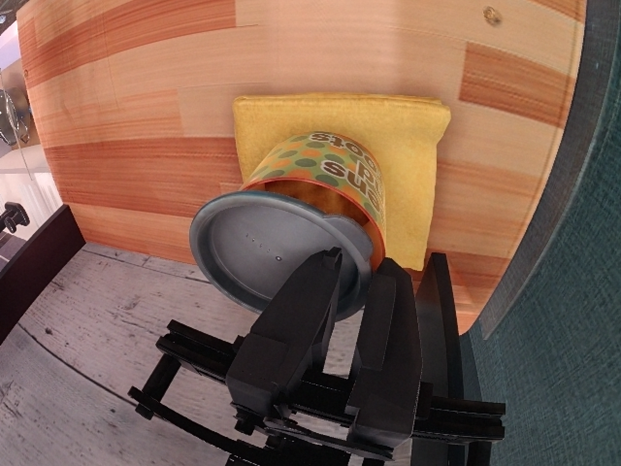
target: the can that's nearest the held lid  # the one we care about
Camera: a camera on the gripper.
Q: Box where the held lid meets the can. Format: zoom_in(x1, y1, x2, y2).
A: zoom_in(150, 50, 470, 370)
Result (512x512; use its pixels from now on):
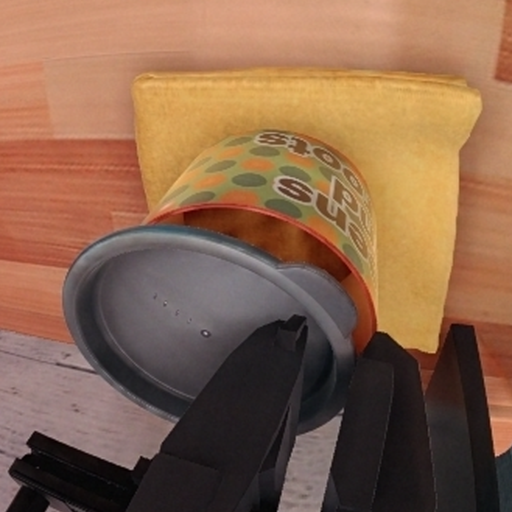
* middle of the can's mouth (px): [237, 328]
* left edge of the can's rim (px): [114, 280]
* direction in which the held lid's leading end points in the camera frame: [0.23, -0.67, 0.71]
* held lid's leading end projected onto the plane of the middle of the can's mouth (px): [215, 320]
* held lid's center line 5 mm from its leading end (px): [201, 353]
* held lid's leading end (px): [208, 336]
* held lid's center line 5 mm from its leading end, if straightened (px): [202, 352]
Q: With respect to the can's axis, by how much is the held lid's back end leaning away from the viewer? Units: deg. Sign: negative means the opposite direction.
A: 6
